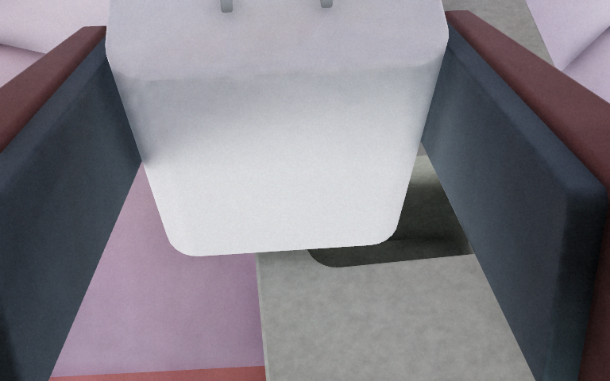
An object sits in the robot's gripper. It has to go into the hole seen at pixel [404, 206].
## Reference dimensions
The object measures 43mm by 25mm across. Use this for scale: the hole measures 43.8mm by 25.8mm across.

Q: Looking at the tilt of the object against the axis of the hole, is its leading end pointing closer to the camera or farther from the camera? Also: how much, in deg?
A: Farther, 4 degrees
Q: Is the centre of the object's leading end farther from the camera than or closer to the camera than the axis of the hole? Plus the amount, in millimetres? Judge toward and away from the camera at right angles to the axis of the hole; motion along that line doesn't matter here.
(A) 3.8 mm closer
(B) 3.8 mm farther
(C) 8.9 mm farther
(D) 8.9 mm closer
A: D
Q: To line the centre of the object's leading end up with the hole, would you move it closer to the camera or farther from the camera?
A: Farther
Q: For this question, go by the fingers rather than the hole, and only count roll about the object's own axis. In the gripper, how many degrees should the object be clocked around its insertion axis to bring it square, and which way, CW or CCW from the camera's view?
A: 2° CW
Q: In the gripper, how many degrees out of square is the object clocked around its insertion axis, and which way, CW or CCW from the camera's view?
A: 2° CCW
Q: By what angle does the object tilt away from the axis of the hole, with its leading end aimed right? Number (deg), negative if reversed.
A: -1
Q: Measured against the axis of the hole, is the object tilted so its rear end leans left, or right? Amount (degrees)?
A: Right, 1 degree
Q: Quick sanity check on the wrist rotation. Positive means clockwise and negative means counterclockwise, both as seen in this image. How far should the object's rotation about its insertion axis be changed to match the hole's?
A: -2°
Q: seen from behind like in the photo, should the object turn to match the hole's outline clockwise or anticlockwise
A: anticlockwise
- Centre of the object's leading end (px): (281, 194)
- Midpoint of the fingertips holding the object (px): (280, 84)
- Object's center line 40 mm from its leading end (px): (277, 51)
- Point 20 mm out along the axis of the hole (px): (418, 147)
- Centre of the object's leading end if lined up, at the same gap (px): (413, 170)
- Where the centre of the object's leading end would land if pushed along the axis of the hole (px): (282, 228)
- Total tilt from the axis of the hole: 4 degrees
